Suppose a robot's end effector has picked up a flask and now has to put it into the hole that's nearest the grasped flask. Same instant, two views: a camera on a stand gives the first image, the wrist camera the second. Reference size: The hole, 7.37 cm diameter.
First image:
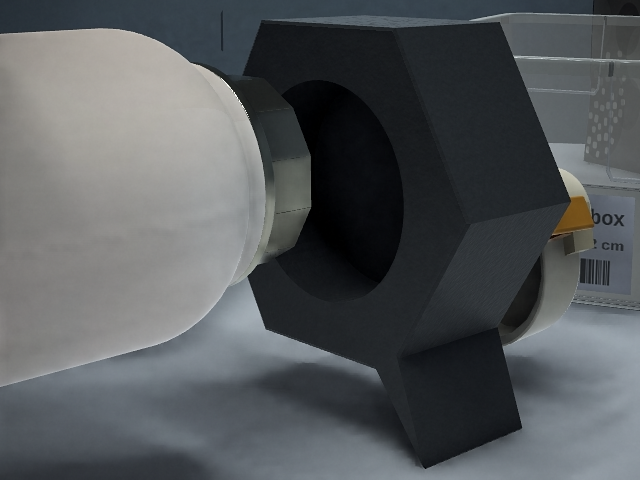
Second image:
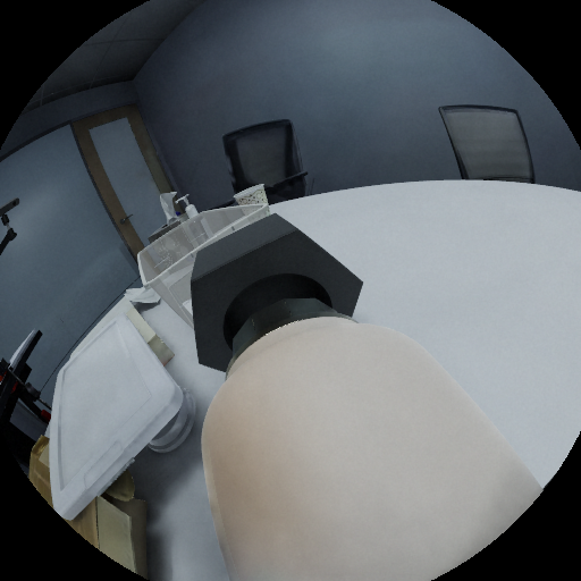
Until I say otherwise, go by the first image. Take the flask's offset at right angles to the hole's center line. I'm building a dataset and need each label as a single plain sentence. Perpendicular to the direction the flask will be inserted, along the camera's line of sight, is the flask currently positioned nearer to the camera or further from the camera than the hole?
It is positioned nearer to the camera.

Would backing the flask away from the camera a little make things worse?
No

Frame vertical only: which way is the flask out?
Toward the top

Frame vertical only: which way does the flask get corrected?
Toward the bottom

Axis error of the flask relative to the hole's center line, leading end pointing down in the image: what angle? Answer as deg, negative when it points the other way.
0

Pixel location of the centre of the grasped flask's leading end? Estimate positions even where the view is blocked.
(249, 168)

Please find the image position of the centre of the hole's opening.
(323, 192)

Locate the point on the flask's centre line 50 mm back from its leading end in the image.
(110, 191)

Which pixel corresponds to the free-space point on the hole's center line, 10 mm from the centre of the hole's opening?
(300, 196)

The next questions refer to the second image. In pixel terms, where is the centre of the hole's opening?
(280, 325)

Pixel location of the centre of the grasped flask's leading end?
(289, 346)

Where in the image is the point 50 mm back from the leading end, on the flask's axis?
(330, 434)

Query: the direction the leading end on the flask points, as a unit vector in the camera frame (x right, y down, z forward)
[-0.30, -0.48, 0.82]

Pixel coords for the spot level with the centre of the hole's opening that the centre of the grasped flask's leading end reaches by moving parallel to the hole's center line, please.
(274, 312)

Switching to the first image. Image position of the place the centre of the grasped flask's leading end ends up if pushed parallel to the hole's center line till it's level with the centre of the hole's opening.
(324, 157)

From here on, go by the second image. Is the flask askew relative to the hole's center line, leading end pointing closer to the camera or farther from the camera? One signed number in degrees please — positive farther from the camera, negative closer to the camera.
0

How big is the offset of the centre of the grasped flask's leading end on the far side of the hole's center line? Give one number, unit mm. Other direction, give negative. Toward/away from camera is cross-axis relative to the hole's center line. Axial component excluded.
-11.8
